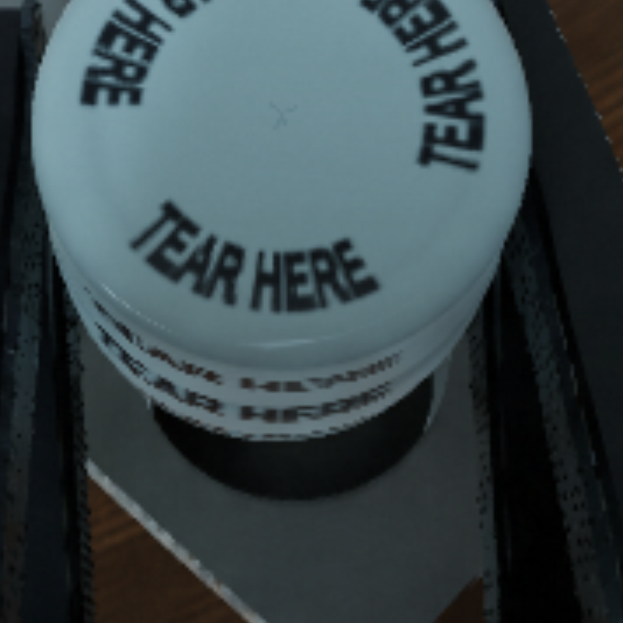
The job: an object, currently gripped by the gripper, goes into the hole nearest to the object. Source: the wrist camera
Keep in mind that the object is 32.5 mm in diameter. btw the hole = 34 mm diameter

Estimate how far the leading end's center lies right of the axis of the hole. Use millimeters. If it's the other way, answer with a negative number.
-2
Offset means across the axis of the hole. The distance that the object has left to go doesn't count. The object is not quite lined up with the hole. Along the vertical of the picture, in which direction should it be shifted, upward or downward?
Upward
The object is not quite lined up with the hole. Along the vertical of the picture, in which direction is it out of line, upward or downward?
Downward
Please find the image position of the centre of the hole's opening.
(293, 345)
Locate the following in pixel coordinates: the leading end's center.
(274, 242)
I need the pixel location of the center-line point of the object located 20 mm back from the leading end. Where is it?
(278, 171)
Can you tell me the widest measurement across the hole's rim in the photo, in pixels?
313
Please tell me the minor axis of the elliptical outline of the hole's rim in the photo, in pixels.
302
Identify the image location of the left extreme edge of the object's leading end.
(73, 240)
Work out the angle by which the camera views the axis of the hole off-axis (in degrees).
11.6
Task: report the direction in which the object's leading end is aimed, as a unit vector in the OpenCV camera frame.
[-0.02, 0.39, 0.92]
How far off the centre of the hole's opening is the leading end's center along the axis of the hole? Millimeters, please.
Hard to tell from nearly end-on: probably 40 to 60 mm. A side view would settle it.
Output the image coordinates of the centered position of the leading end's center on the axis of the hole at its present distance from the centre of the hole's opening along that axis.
(303, 210)
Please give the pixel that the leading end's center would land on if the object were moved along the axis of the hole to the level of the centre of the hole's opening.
(272, 369)
